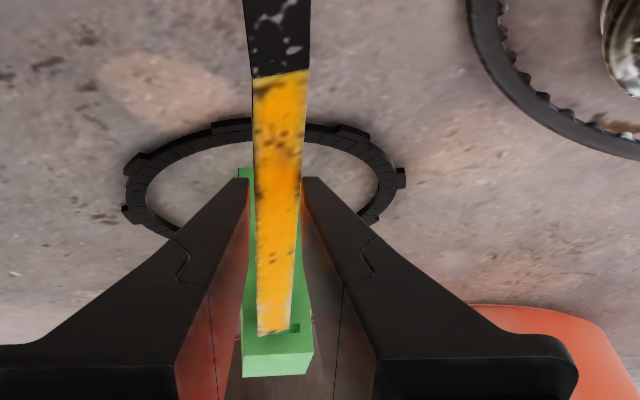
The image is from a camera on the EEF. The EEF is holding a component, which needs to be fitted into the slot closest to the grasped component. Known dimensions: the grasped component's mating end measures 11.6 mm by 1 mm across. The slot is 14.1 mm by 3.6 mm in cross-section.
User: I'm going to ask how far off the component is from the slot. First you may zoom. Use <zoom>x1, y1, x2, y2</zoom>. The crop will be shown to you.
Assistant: <zoom>220, 280, 320, 380</zoom>
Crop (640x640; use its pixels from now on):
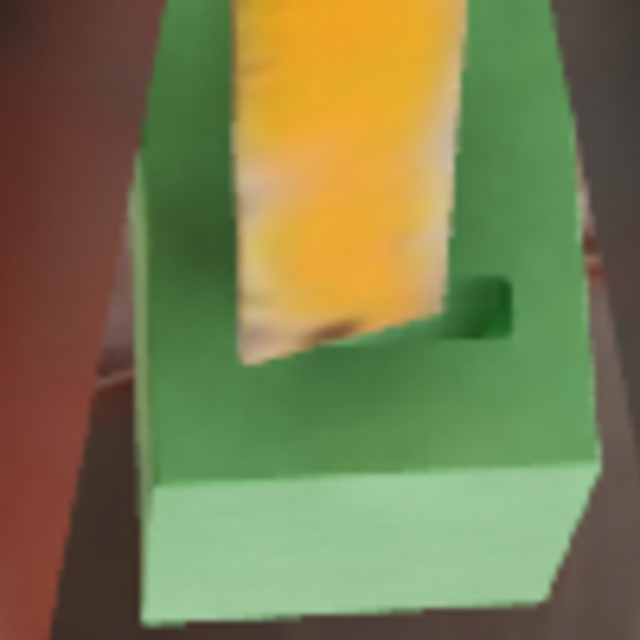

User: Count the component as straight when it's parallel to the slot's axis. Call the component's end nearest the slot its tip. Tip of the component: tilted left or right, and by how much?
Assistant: Right by 4°

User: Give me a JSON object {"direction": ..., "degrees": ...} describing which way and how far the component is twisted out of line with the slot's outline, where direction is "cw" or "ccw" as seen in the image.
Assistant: {"direction": "ccw", "degrees": 12}

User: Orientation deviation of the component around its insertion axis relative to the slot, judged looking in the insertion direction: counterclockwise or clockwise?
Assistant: counterclockwise

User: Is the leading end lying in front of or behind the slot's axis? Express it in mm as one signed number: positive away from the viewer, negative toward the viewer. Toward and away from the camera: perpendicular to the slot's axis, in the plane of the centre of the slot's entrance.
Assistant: -3.5

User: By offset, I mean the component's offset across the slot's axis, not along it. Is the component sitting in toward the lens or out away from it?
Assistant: in

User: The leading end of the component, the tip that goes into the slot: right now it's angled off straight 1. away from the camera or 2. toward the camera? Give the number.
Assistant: 2
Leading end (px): (341, 332)
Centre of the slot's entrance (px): (389, 311)
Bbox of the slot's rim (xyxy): [262, 275, 515, 348]
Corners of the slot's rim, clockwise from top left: (262, 286), (510, 275), (515, 336), (265, 348)
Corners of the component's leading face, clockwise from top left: (238, 351), (438, 297), (443, 314), (243, 367)
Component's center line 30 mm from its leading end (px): (343, 116)
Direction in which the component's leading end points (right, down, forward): [-0.06, 0.52, 0.85]
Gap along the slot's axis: 6.0 mm
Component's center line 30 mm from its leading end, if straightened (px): (375, 159)
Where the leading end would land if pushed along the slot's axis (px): (335, 362)
